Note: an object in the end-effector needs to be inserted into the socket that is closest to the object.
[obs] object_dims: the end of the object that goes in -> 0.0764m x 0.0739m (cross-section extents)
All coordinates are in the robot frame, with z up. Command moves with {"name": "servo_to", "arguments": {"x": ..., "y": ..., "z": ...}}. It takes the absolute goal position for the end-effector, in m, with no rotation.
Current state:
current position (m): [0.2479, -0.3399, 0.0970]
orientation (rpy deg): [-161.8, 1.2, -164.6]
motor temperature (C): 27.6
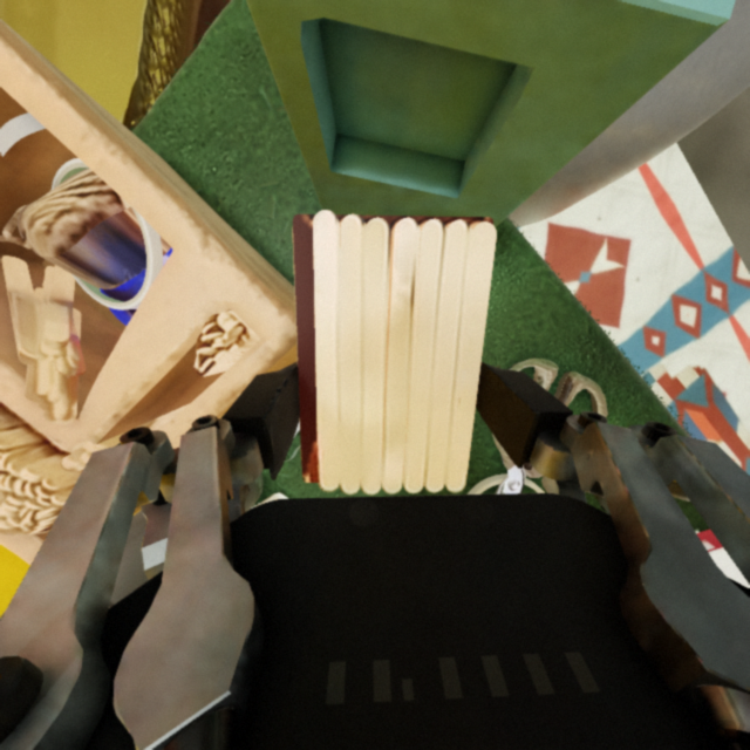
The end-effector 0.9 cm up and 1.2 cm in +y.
{"name": "servo_to", "arguments": {"x": 0.2479, "y": -0.3279, "z": 0.1060}}
